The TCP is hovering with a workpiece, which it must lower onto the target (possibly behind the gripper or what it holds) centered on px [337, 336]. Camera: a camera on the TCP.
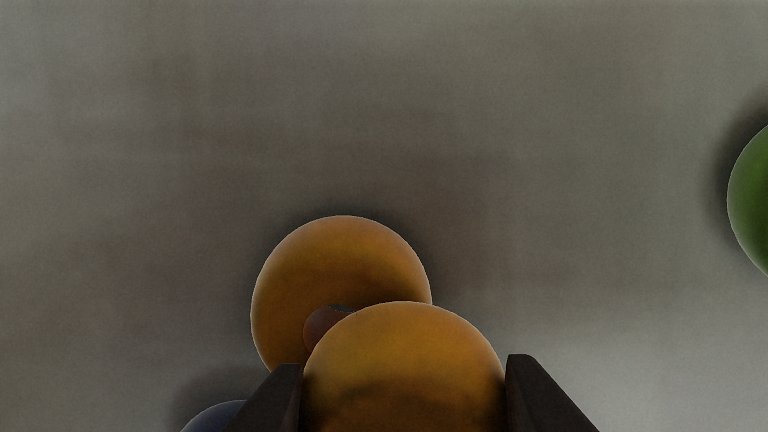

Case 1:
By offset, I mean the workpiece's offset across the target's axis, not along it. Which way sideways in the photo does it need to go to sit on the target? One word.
left
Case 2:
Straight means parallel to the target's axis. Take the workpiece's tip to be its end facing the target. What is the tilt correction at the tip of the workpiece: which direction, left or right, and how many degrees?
Right, 2°
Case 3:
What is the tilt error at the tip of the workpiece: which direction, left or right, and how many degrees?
Left, 2°
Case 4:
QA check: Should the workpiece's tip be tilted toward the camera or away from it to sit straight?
The tip should be tilted 8° away from the camera.
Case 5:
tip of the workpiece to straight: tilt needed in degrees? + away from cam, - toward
+8°
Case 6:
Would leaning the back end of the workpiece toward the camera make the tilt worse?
No
